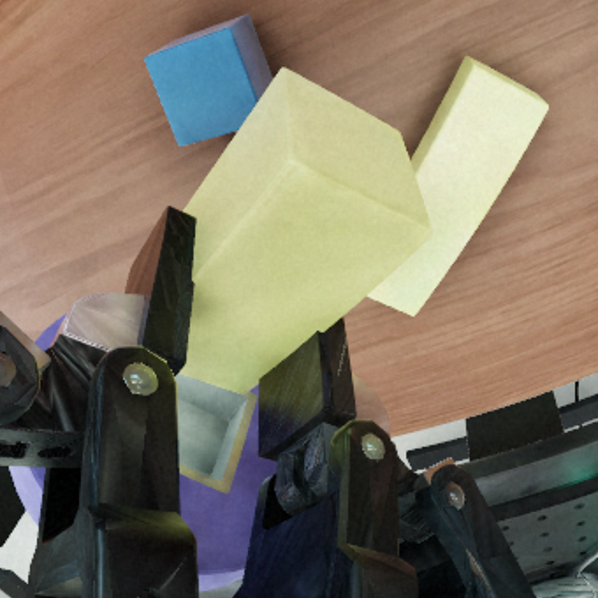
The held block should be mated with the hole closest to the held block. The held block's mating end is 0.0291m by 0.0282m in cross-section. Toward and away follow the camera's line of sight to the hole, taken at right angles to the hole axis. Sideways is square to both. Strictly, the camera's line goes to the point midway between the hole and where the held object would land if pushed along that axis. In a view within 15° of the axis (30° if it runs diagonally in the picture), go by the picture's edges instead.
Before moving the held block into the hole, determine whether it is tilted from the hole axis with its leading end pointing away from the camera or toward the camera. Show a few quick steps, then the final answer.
If it were straight, the held block would be seen about 47° from end-on
It's seen about 41° from end-on
Its rear end leans 47 - 41 = 6° toward the camera, so its leading end points away from the camera
Answer: Away

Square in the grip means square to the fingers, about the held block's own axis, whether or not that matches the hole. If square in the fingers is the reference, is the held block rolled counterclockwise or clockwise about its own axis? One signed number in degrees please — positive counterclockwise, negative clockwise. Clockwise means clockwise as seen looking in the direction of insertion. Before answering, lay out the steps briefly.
Across its leading end, its midline runs from [139, 304] to [247, 344]
Square in the fingers, that would run from [139, 303] to [247, 345]
So it's rolled about 1° counterclockwise
Answer: 1

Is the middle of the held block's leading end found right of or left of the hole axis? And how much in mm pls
Left, 9.4 mm

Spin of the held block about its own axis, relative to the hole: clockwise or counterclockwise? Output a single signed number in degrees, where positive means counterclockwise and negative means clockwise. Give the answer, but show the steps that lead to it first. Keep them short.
Across its leading end, its midline runs from [139, 304] to [247, 344]
Matched to the hole, that would run from [143, 292] to [244, 356]
So it's rolled about 15° counterclockwise
Answer: 15

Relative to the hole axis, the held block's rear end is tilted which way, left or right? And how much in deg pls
Right, 10°

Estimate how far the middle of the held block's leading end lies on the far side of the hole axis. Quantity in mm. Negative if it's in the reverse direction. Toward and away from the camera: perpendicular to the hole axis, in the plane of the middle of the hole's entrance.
2.6

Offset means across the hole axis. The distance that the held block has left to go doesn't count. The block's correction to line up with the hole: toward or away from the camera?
Toward

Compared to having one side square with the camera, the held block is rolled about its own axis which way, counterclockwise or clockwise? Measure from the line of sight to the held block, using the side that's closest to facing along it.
Counterclockwise
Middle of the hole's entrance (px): [185, 414]
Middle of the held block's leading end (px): [194, 325]
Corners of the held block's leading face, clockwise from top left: [149, 257], [249, 297], [244, 396], [127, 357]
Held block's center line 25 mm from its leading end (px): [250, 265]
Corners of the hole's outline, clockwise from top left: [154, 353], [247, 397], [221, 482], [113, 431]
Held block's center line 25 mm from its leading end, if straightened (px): [236, 246]
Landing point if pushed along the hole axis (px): [158, 390]
